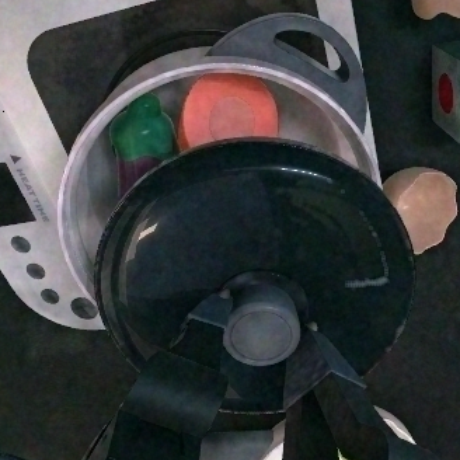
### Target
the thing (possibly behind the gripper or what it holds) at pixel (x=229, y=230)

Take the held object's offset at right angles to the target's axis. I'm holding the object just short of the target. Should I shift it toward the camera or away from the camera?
I should shift it toward the camera.

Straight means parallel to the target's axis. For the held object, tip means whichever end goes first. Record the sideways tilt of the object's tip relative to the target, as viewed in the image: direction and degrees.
Right, 7°

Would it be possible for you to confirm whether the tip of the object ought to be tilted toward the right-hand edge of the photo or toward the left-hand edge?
It ought to be tilted toward the left-hand edge.

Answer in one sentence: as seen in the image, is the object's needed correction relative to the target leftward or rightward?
Its needed correction is leftward.

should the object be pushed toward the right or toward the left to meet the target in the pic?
toward the left
